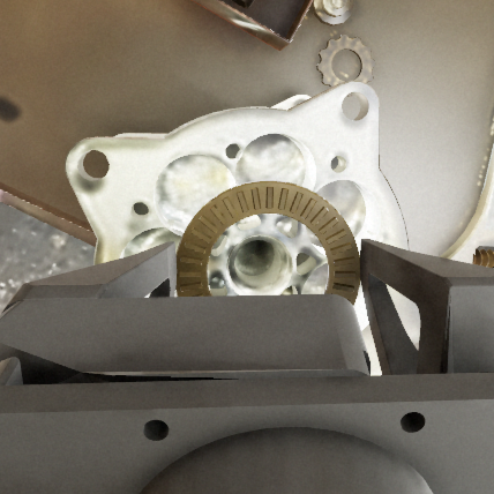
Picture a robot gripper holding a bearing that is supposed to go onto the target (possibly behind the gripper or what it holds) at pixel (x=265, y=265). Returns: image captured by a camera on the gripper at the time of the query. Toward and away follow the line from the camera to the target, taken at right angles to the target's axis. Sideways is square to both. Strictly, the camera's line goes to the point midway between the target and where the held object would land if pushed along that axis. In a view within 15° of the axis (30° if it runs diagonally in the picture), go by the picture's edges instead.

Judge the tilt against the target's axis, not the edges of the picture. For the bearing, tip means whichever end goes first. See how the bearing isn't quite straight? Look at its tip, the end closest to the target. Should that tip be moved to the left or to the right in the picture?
Left
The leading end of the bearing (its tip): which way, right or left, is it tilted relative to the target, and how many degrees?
Right, 8.7°
